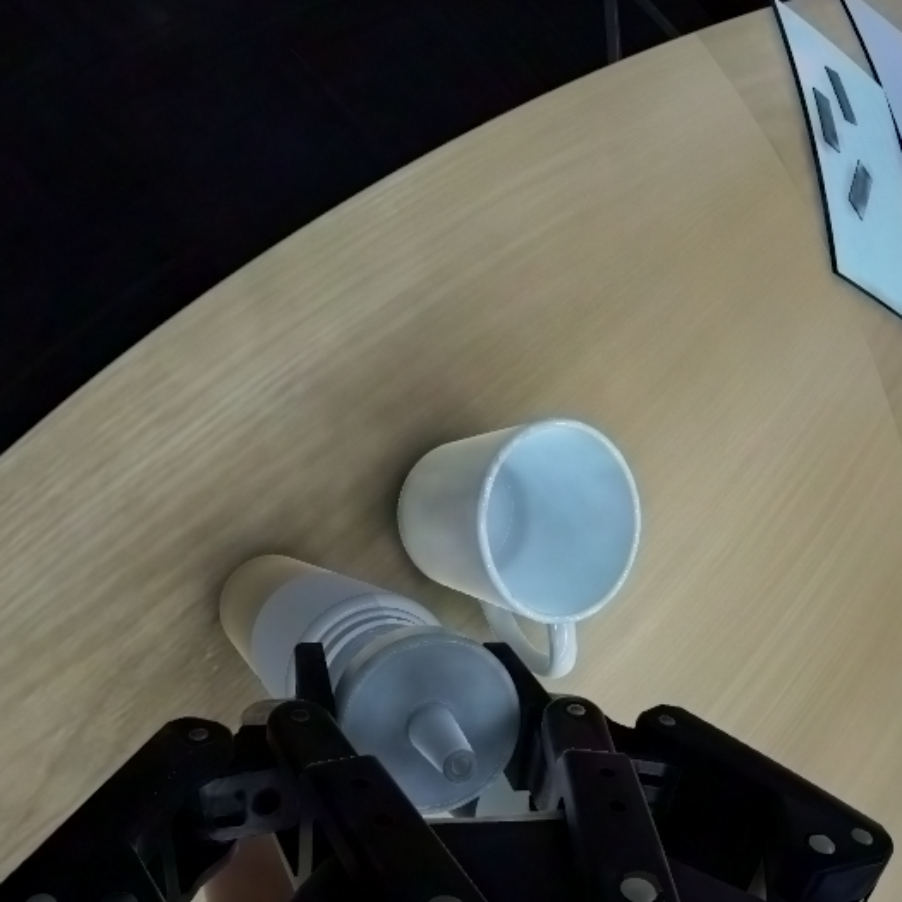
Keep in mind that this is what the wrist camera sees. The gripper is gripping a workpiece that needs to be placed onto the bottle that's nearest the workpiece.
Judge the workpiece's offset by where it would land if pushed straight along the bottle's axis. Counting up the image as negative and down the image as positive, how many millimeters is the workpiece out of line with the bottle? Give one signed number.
-1.9 mm
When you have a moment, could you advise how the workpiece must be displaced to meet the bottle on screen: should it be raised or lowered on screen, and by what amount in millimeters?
Lowered, 1.9 mm
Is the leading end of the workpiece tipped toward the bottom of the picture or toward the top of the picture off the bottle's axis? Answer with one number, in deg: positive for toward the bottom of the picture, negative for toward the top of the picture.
2
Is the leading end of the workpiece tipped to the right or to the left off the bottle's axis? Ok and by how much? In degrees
Right, 12 deg
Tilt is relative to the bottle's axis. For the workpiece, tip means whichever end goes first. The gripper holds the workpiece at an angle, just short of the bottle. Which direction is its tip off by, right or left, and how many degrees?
Right, 12 degrees
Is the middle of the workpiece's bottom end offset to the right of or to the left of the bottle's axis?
Left
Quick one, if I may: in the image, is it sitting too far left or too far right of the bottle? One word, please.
left
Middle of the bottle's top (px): [394, 697]
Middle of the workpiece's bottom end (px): [420, 714]
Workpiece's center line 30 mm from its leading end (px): [456, 759]
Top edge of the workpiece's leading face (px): [424, 624]
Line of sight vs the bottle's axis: 28 deg
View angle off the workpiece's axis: 20 deg
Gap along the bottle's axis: 19.9 mm
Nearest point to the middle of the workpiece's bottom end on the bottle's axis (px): [428, 722]
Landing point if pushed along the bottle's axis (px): [388, 690]
